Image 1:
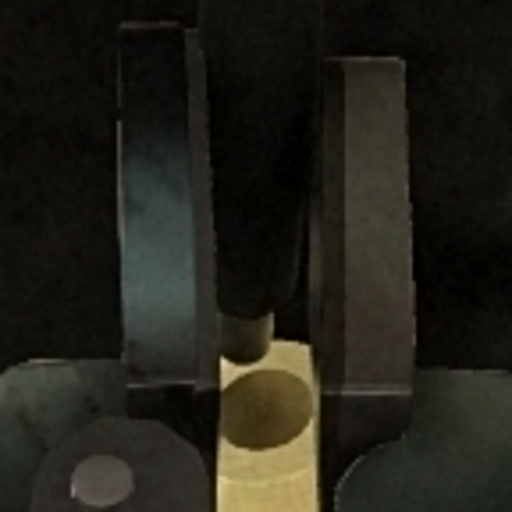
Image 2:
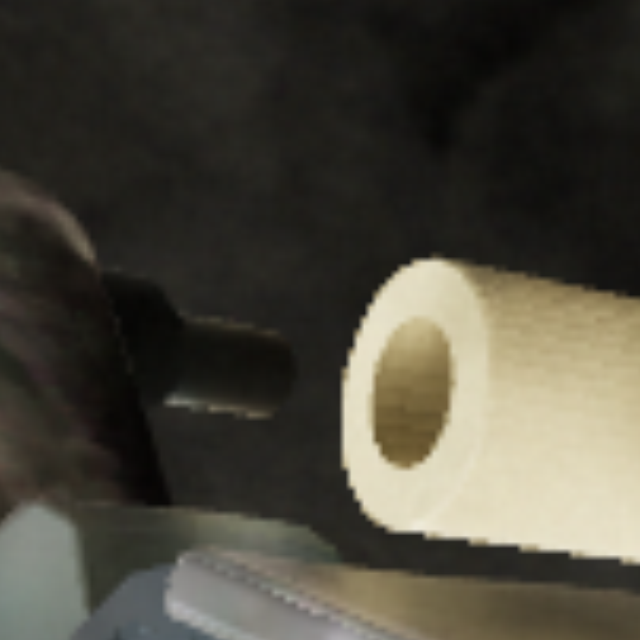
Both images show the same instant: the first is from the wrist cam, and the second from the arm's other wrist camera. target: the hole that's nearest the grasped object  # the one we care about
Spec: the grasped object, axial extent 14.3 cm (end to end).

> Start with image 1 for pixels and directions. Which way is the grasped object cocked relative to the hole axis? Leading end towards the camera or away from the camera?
away
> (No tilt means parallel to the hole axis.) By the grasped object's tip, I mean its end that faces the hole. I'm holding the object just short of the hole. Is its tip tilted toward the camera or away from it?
Away from the camera.
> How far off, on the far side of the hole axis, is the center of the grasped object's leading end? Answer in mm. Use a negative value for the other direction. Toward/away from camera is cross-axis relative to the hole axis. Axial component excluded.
-1
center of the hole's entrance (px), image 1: (263, 408)
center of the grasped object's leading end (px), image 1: (242, 339)
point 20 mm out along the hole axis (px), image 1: (228, 284)
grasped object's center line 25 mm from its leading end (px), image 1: (249, 204)
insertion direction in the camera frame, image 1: [0.12, 0.67, 0.73]
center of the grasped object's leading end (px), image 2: (264, 373)
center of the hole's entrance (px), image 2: (410, 392)
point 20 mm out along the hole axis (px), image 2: (163, 349)
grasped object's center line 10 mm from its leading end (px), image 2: (158, 355)
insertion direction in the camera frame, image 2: [0.91, 0.17, 0.38]
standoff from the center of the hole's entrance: 12 mm
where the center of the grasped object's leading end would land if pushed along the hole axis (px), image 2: (412, 398)
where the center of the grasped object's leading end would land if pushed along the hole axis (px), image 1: (263, 413)
